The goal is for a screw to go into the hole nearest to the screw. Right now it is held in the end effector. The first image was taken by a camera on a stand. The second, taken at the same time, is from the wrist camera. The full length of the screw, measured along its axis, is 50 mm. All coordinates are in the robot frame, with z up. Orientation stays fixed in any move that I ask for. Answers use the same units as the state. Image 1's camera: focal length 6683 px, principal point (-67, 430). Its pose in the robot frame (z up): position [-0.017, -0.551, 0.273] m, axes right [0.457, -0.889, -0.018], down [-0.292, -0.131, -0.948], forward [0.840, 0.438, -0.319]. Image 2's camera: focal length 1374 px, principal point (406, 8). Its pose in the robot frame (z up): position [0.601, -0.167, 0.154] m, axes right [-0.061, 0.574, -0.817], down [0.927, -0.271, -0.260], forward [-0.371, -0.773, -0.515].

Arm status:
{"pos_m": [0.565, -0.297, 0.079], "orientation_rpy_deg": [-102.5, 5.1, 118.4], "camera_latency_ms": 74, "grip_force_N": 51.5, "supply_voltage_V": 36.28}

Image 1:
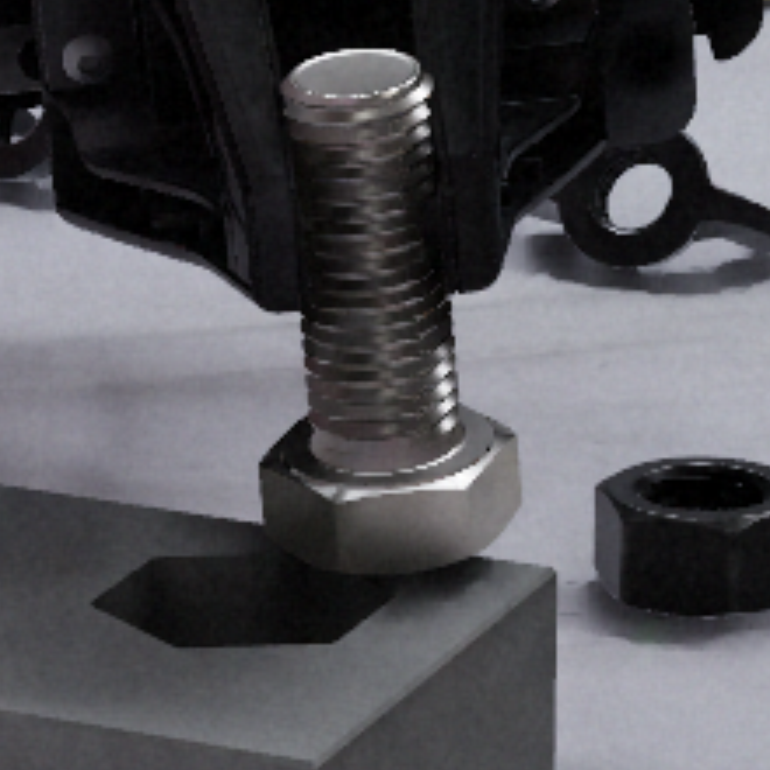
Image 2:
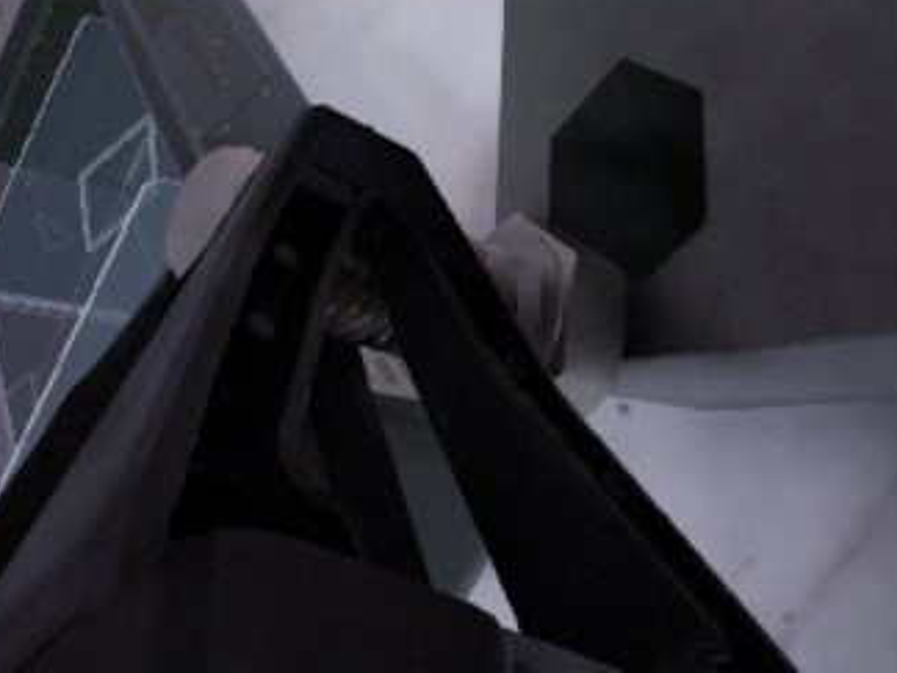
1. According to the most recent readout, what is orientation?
[-102.5, 5.1, 118.4]

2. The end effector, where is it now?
[0.565, -0.297, 0.079]

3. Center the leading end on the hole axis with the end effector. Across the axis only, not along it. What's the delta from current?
[-0.019, 0.008, 0.000]
